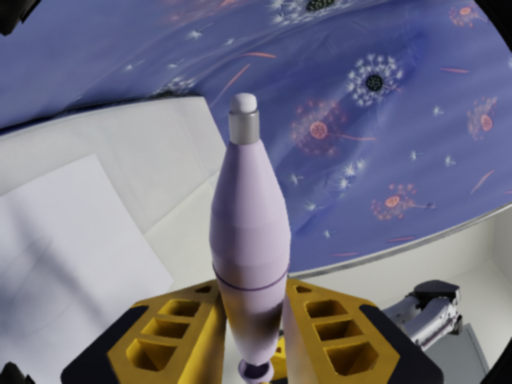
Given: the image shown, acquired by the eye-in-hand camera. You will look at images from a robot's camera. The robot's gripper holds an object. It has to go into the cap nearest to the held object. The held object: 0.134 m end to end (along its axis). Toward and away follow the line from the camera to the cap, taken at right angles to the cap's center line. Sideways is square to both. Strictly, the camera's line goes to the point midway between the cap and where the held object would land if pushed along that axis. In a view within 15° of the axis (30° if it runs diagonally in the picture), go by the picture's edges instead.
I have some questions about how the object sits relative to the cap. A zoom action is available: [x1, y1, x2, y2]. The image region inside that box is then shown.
[190, 244, 330, 384]
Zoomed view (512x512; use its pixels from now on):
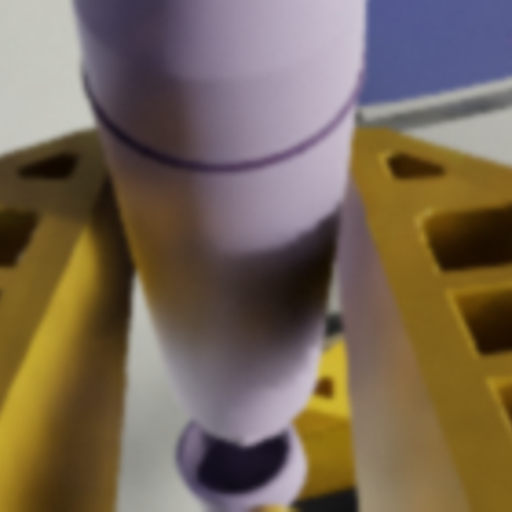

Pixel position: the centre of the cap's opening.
[235, 448]

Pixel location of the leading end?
[244, 398]

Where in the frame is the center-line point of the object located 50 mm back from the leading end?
[236, 272]

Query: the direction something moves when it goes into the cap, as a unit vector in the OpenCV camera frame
[0.18, 0.90, 0.40]

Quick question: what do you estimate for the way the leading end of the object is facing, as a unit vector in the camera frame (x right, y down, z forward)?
[0.02, 0.83, 0.56]

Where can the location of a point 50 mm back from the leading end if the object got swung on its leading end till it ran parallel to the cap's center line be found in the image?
[171, 212]

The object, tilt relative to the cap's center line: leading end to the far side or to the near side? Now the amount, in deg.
far side, 13 deg

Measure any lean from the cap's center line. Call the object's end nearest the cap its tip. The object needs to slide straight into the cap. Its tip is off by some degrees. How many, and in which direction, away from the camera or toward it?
13 degrees, away from the camera.

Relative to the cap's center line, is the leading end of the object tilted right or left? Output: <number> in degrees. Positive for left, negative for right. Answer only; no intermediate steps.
+5

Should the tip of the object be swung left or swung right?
It should be swung right.
